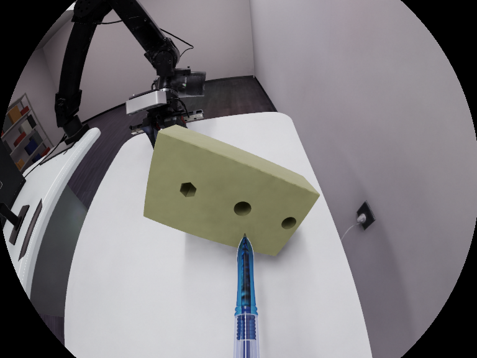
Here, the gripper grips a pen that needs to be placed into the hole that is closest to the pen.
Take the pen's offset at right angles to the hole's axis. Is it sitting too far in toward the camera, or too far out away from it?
Too far out away from it
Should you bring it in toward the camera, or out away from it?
In toward the camera
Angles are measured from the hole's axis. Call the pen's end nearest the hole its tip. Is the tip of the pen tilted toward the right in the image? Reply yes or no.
yes
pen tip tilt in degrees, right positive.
3
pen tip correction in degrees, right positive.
-3
